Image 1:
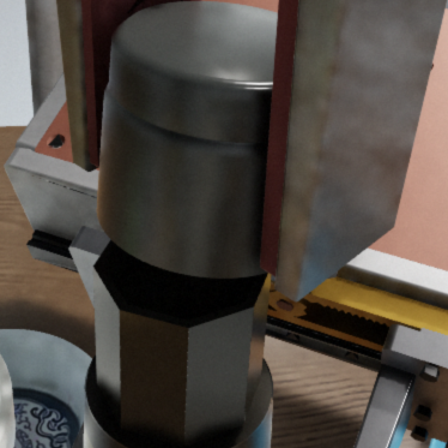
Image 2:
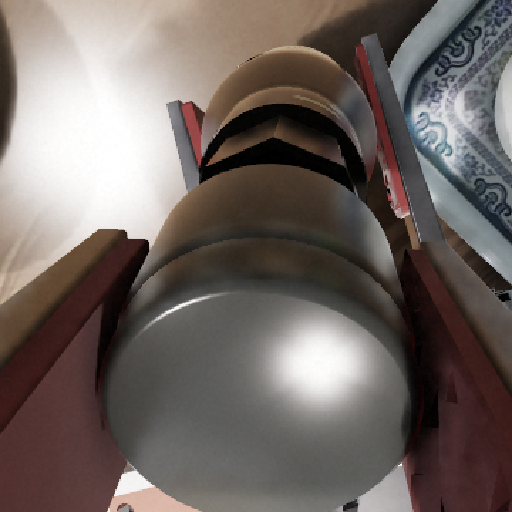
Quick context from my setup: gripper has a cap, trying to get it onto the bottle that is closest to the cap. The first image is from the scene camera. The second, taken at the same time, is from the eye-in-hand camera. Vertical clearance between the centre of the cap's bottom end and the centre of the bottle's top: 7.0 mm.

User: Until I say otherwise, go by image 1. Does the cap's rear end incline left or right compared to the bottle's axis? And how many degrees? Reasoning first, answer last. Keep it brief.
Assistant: Leading end at (205,213)
20 mm back along its center line: (222,86)
If it were straight, that would be at (211,91)
The difference has a component of 11.0 px right
At about 7.54 px/mm, that's 11.0 / 7.54 = 1.5 mm
Its rear end leans asin(1.5 / 20) = 4° that way, so its leading end points left
Answer: Right, 4 deg
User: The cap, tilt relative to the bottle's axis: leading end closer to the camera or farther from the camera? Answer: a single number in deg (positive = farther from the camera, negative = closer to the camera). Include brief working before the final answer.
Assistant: Leading end at (205,213)
20 mm back along its center line: (222,86)
If it were straight, that would be at (211,91)
The difference has a component of 6.7 px farther from the camera
At about 3.71 px/mm, that's 6.7 / 3.71 = 1.8 mm
Its rear end leans asin(1.8 / 20) = 5° that way, so its leading end points closer to the camera
Answer: -5
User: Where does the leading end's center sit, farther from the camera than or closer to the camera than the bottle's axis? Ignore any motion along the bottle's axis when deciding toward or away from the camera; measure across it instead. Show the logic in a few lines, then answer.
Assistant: Image 1: leading end at (205,213), bottle at (183,264)
Image 2: leading end at (273,281), bottle at (276,233)
Let g be the gap along the axis, d the offset away from image 1's camera, and s the offset to the right in image 1
s ≈ 3.0 mm
In image 1 it looks 7.3 mm out along the axis: 0.76 g + 0.64 d - 0.01 s = 7.3
In image 2 it looks 0.4 mm across the axis (right is positive): 0.76 d - 0.65 s = 0.4
Solving: g = 7.0 mm, d = 3.1 mm
Answer: Farther
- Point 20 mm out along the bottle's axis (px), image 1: (186,148)
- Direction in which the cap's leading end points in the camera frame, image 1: [-0.11, 0.88, 0.46]
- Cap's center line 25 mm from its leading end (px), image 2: (261,408)
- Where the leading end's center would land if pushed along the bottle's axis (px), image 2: (275,263)
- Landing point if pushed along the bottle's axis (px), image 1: (204,251)
